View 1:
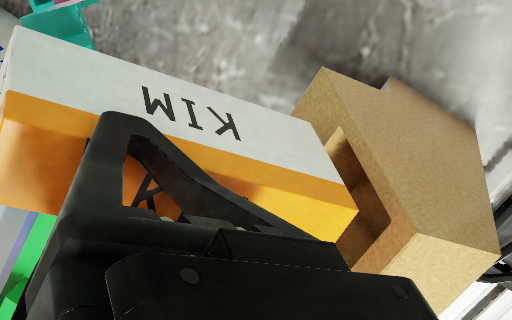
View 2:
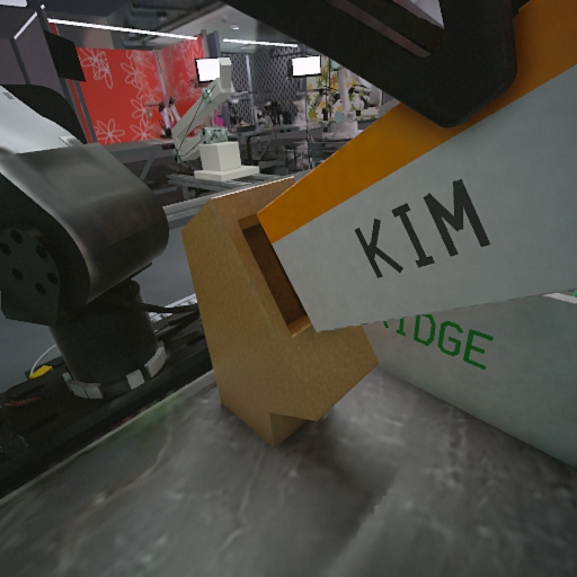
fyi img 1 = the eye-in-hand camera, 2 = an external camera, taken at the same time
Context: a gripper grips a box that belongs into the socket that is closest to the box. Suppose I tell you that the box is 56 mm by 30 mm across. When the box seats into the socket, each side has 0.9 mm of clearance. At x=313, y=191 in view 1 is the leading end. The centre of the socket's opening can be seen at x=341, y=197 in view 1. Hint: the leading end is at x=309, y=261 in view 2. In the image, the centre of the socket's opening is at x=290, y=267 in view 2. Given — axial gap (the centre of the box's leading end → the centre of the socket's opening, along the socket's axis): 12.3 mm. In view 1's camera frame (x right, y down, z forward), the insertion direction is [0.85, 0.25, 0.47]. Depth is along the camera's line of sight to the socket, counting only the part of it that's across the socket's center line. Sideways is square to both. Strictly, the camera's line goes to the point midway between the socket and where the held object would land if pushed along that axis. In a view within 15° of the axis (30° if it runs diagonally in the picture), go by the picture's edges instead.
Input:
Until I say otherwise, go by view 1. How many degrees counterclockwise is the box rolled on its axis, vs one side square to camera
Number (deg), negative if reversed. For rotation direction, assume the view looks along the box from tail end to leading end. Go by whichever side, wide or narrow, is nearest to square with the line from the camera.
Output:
-32
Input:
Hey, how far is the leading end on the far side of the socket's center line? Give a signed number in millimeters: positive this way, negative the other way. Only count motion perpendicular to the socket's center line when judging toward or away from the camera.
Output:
1.8
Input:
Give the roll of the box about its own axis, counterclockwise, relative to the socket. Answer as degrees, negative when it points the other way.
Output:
2
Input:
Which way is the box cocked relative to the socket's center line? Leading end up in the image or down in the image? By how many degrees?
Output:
1° up
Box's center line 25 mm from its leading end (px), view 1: x=260, y=176
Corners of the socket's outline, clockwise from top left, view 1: x=339, y=125, x=392, y=221, x=342, y=278, x=300, y=178
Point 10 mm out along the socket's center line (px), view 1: x=321, y=191
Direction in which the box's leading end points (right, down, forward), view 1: [0.85, 0.24, 0.46]
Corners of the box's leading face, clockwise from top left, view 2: x=254, y=214, x=303, y=195, x=355, y=302, x=315, y=333
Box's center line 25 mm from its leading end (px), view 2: x=348, y=244
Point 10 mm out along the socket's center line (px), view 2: x=302, y=261
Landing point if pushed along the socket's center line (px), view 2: x=293, y=268
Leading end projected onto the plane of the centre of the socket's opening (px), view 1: x=338, y=197
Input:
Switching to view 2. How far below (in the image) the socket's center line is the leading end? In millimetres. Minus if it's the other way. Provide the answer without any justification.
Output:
1.2
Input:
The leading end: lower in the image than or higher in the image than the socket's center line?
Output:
Lower
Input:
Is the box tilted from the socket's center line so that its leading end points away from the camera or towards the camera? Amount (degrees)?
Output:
1° towards
